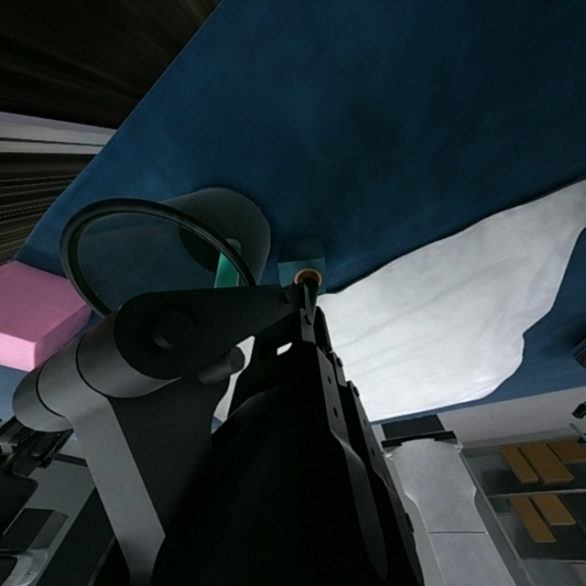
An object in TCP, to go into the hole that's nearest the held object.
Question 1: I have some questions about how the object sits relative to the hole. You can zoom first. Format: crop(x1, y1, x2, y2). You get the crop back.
crop(240, 220, 340, 320)
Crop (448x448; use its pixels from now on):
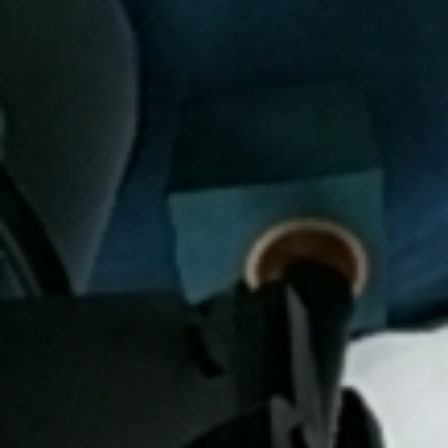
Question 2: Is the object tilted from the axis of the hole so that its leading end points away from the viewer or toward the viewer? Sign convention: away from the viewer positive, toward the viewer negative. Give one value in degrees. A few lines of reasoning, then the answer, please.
Leading end at [309, 298]
10 mm back along its center line: [302, 333]
If it were straight, that would be at [312, 333]
The difference has a component of 1.1 px toward the viewer
At about 4.93 px/mm, that's 1.1 / 4.93 = 0.2 mm
Its rear end leans asin(0.2 / 10) = 1° that way, so its leading end points away from the viewer
So: 1
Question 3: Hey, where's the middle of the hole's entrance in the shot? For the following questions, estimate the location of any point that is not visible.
[306, 272]
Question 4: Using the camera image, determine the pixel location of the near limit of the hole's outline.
[302, 227]
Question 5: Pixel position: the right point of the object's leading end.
[356, 299]
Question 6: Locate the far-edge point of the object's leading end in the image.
[313, 336]
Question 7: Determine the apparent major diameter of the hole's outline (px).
103
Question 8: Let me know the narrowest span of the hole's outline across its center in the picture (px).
86
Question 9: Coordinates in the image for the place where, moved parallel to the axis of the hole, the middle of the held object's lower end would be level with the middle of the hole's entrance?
[307, 274]
